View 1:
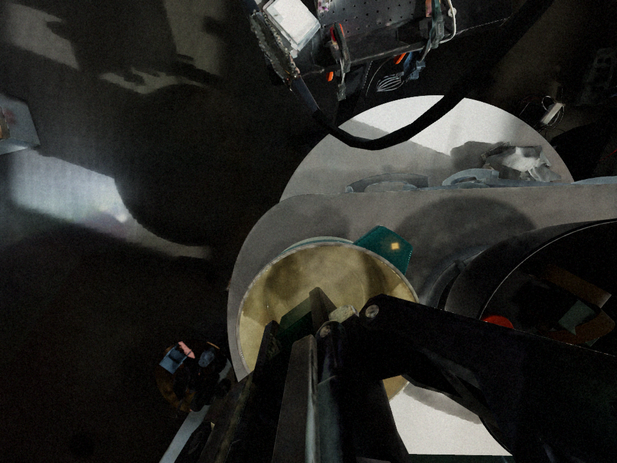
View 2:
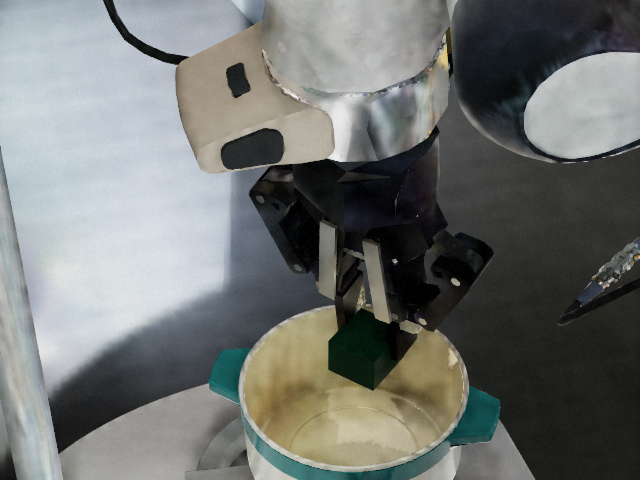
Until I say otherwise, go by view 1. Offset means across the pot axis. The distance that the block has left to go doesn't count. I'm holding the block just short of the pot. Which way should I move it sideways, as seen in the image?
Right.
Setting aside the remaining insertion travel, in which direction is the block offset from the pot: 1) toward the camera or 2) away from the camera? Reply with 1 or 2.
1
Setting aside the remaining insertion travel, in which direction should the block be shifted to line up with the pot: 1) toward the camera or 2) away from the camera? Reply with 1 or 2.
2
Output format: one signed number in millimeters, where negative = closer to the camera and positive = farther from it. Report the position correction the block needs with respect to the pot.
11
